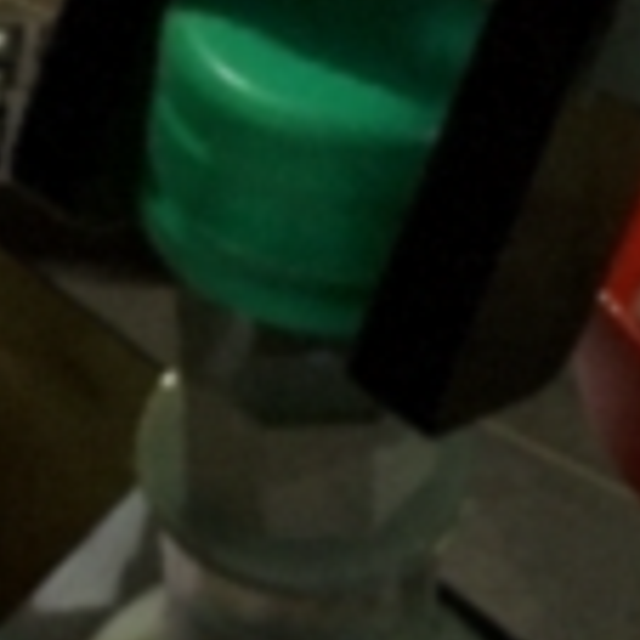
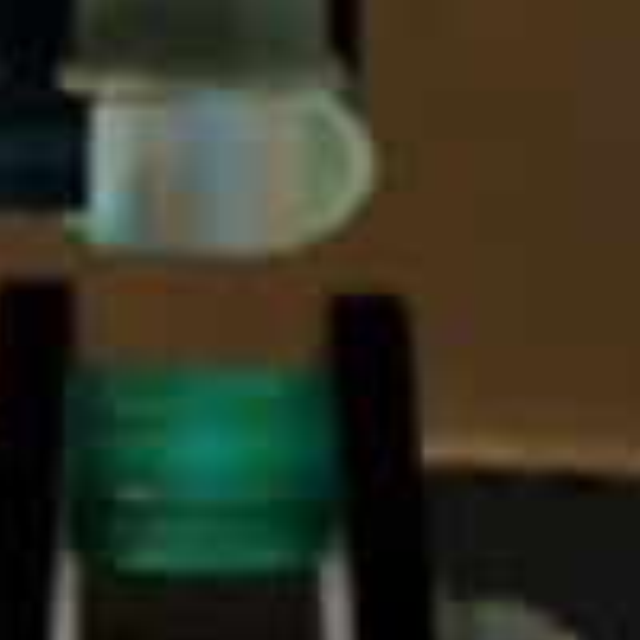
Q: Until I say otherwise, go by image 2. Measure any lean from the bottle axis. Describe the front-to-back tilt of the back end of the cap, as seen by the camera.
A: Leaning toward the camera
